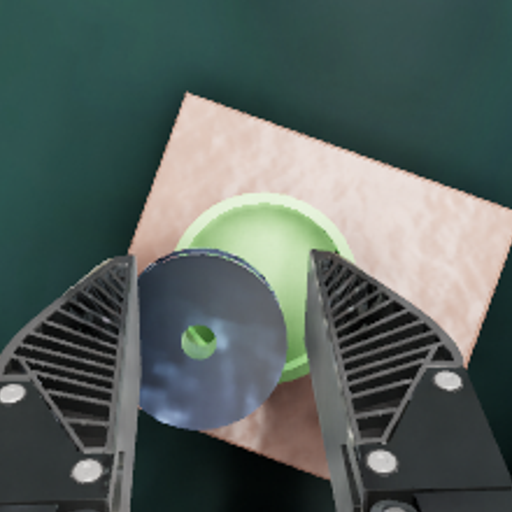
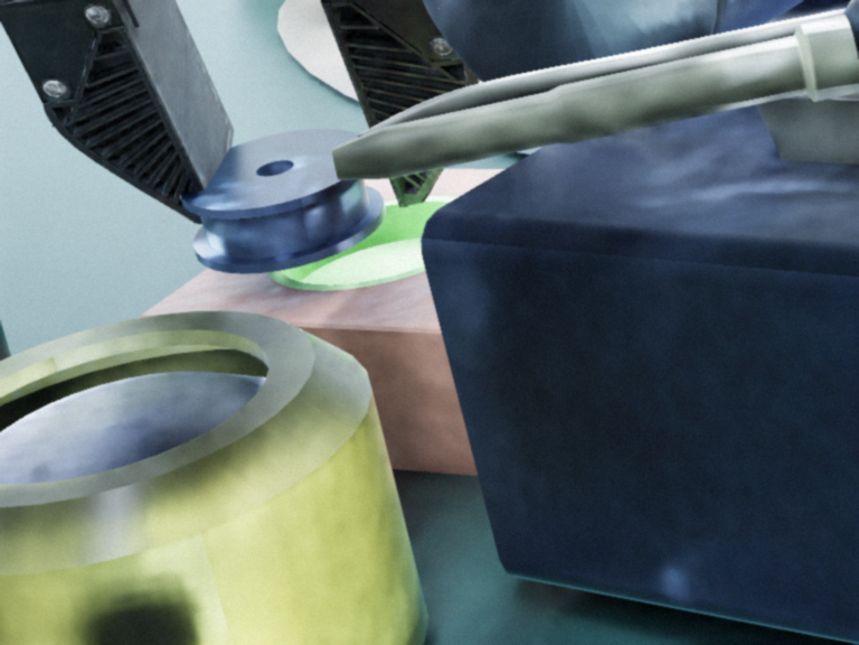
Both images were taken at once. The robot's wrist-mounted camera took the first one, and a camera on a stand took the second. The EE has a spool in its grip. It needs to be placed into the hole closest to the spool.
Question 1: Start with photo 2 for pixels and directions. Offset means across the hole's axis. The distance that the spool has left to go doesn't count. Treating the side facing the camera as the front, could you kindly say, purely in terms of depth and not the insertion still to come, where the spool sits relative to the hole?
In front of it
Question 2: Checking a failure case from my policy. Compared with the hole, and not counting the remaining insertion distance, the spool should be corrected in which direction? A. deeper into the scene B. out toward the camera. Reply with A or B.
A
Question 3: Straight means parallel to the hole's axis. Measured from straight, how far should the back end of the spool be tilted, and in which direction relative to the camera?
2°, away from the camera
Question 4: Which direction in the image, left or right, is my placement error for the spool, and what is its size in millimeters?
Left, 17.5 mm
